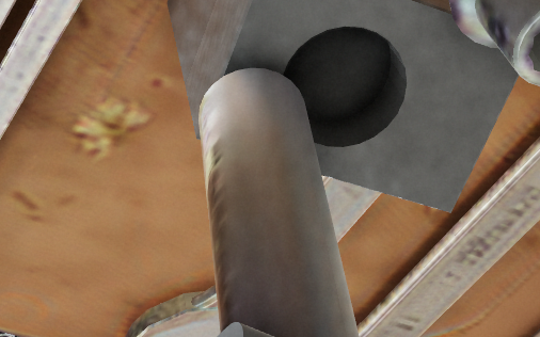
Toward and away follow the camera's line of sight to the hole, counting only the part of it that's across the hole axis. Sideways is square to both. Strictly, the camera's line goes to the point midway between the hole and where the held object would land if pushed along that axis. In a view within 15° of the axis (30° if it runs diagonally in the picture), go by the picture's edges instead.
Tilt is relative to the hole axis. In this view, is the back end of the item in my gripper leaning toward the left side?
Yes
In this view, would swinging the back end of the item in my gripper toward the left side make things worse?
Yes
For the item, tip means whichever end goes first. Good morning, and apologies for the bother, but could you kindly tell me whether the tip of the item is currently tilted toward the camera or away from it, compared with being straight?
Toward
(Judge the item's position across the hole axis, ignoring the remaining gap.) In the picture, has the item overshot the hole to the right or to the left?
It has overshot to the left.
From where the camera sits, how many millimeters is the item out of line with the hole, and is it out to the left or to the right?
17.3 mm, to the left
